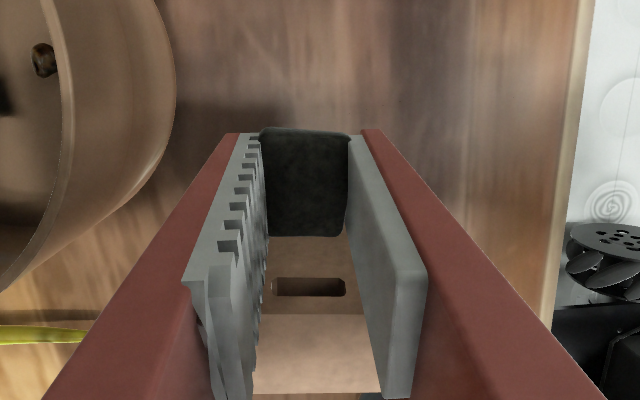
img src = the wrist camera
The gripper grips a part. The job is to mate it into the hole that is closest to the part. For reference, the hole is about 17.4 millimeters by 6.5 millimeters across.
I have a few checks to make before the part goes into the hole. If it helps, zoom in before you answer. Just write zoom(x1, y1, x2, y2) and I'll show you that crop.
zoom(130, 20, 440, 330)
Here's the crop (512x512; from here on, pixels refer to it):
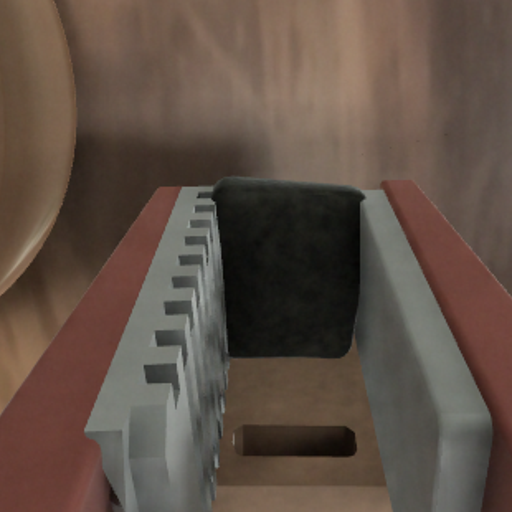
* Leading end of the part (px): [285, 354]
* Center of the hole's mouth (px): [294, 440]
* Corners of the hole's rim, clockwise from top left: [234, 424], [353, 425], [358, 457], [231, 456]
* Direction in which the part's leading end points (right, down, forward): [-0.07, 0.89, 0.46]
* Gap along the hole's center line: 17 mm
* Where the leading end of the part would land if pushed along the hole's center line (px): [280, 461]
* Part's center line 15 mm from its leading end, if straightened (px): [289, 241]
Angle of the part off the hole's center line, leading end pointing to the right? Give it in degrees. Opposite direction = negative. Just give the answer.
-1
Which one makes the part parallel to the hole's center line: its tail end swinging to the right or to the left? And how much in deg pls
1° left
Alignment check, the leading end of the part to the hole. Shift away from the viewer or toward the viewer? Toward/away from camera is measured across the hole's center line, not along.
Away
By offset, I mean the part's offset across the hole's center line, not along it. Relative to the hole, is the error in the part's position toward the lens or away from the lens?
Toward the lens
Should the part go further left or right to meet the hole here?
right
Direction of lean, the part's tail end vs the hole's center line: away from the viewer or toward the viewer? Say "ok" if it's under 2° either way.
ok
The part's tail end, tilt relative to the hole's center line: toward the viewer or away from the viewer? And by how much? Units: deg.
1° away
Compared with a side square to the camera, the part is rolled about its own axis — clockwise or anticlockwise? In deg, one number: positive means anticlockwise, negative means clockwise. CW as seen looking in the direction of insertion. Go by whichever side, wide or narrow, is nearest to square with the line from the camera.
2
